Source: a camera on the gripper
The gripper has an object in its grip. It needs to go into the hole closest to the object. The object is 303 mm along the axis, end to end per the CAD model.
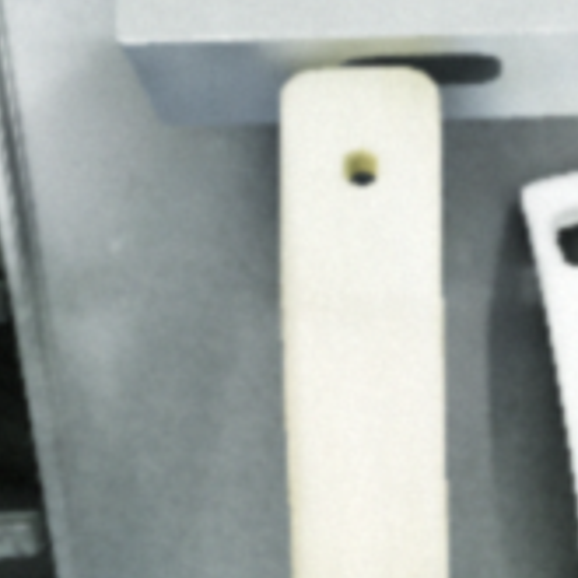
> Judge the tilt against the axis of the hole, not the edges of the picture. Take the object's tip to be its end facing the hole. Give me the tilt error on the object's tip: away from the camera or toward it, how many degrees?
Away from the camera, 5°
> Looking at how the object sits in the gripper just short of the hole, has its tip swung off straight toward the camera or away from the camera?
Its tip has swung 5° away from the camera.
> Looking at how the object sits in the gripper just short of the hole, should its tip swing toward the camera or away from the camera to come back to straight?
Its tip should swing 5° toward the camera.
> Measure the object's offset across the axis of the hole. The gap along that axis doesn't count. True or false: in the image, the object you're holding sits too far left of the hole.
True
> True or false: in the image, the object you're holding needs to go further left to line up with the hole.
False
